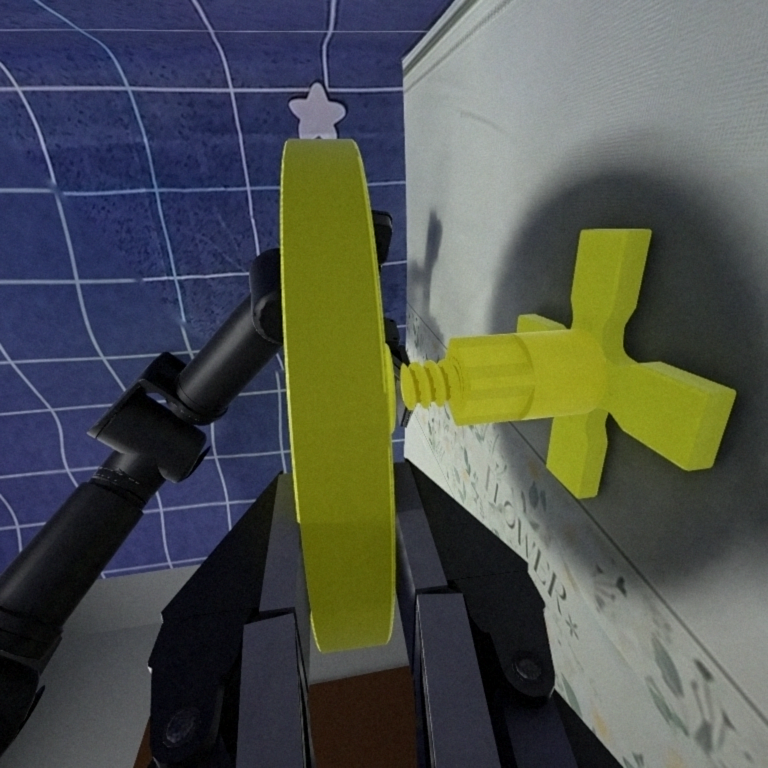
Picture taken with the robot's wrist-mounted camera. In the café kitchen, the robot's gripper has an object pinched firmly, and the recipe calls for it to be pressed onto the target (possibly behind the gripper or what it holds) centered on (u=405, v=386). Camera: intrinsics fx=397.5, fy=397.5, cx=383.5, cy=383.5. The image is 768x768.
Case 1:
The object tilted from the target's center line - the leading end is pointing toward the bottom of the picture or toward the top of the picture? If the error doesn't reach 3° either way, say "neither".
neither
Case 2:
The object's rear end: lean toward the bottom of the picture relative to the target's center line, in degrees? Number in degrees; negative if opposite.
-1
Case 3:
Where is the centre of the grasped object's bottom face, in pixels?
[388, 388]
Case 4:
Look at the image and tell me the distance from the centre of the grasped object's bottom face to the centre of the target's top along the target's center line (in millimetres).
7.1
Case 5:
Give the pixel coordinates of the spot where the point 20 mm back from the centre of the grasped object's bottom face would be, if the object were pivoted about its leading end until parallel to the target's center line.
[344, 392]
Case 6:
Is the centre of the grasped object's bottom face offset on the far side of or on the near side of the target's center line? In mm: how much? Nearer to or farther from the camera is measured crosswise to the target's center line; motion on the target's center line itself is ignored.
Can't tell exactly from this view: probably between 4.0 mm to the near side and 6.0 mm to the far side. A closer look or another angle would help.
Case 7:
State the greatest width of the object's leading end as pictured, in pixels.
90
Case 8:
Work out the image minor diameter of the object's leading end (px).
12
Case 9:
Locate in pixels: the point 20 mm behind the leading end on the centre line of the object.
[344, 391]
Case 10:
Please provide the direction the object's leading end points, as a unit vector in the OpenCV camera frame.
[0.99, -0.07, 0.12]
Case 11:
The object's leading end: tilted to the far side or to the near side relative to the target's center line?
Near side
